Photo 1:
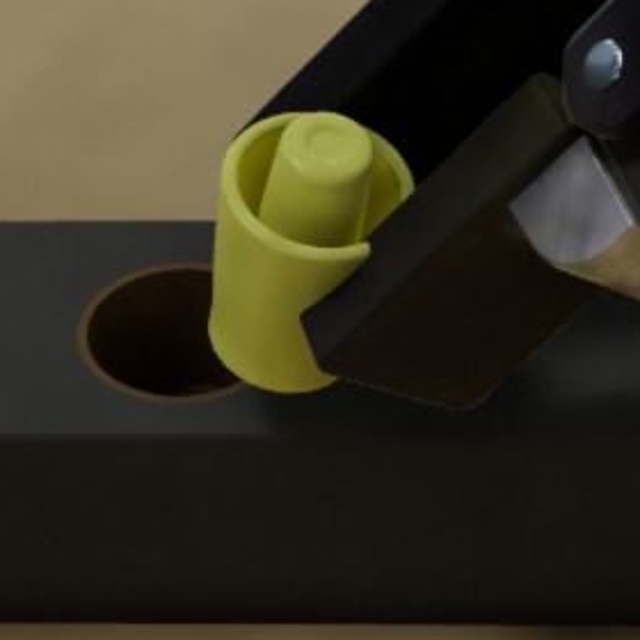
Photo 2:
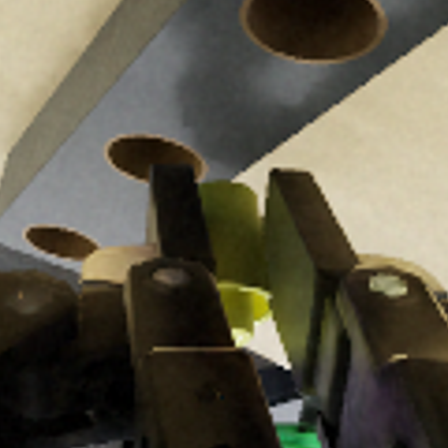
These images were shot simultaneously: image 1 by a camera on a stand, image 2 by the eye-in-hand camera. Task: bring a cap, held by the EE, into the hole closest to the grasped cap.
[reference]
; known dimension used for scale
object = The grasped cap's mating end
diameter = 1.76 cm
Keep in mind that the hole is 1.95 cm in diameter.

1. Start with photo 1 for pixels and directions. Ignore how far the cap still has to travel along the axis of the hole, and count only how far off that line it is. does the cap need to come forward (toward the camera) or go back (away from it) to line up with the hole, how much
back, 11.2 mm
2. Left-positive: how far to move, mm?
10.0 mm
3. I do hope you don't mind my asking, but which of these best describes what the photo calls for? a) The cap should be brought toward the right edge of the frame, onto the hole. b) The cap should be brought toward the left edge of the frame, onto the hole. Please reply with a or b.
b
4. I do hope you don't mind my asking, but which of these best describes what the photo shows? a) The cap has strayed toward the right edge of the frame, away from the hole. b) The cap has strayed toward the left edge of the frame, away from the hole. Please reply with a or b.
a
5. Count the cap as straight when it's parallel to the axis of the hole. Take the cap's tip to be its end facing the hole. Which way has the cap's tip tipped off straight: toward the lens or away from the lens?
Away from the lens, by 10°.
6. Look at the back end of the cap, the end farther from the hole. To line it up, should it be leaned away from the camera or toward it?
Away
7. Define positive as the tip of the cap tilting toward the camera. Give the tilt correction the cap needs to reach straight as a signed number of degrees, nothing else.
10
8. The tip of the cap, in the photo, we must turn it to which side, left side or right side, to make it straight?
right
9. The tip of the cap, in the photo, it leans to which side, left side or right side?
left
